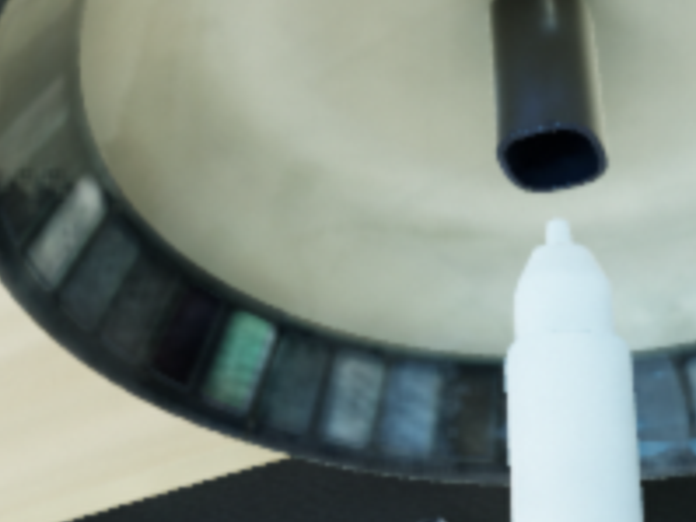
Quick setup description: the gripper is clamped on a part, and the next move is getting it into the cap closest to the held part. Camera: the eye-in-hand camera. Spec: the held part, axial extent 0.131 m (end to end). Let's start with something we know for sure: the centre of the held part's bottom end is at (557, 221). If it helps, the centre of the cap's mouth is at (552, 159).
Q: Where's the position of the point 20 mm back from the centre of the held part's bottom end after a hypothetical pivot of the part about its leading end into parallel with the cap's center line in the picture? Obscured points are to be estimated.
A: (566, 330)
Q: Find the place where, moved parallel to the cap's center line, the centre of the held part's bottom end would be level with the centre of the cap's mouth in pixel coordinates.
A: (549, 133)
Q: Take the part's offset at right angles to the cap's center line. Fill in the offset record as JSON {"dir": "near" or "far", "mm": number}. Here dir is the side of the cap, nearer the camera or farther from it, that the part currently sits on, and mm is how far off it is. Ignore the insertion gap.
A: {"dir": "near", "mm": 7.0}
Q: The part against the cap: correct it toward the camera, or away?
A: away
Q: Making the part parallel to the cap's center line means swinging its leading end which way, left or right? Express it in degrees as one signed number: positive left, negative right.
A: 0
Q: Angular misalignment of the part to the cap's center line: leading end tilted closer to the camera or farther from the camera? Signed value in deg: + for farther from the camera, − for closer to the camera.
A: -1
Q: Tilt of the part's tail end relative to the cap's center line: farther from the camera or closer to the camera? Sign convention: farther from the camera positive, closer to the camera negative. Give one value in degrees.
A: 1
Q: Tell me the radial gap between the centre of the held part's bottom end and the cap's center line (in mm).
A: 7.0
